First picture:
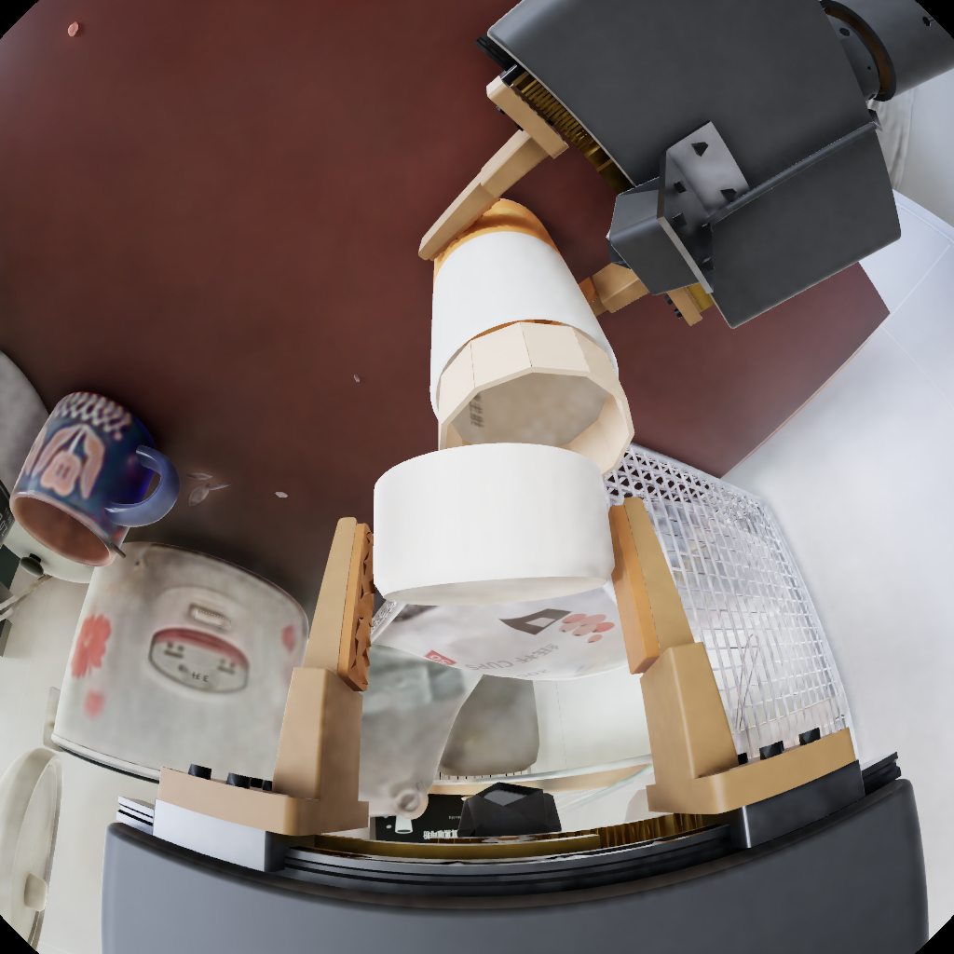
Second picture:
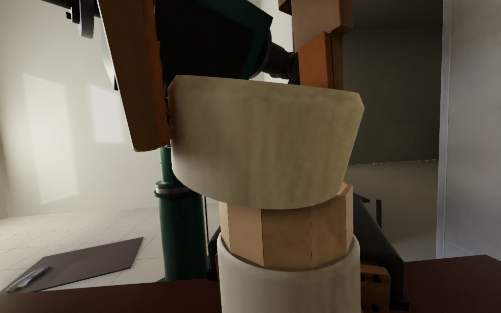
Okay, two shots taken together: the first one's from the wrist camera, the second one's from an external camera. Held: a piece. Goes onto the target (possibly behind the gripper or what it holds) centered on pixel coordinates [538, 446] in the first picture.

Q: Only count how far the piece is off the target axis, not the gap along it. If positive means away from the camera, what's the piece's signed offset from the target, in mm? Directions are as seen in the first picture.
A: +1.6 mm

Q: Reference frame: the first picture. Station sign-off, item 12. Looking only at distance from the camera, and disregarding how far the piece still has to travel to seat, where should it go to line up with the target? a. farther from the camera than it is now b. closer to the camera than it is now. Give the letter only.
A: b

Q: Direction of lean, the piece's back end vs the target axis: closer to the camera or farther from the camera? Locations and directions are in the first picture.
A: farther

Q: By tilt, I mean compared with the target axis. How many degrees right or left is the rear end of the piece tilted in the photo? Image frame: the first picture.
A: 3° left.

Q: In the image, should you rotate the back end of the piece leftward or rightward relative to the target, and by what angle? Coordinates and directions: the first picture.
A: Rightward, 3°
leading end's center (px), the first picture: (488, 492)
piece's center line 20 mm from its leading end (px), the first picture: (494, 579)
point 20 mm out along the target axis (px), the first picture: (552, 516)
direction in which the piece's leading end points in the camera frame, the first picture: [-0.06, -0.93, 0.36]
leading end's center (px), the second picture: (256, 161)
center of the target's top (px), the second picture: (281, 183)
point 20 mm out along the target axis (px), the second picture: (278, 130)
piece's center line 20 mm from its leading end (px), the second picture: (264, 97)
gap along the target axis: 9.9 mm
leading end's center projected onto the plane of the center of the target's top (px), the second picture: (258, 190)
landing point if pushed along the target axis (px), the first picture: (485, 459)

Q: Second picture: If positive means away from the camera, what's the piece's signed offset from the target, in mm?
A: -10.1 mm
